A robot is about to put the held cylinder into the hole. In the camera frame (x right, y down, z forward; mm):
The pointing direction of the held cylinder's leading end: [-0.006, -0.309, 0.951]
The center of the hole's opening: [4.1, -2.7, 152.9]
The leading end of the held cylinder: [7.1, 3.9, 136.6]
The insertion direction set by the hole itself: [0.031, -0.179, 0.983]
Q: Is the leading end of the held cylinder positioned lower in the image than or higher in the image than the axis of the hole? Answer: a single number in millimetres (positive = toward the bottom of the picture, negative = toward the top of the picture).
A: 3.5
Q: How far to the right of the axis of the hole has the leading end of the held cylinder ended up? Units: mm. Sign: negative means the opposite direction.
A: 3.6
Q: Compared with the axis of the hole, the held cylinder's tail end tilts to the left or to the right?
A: right
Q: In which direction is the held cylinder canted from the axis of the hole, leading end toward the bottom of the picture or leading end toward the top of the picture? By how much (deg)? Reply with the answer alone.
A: up, 8°
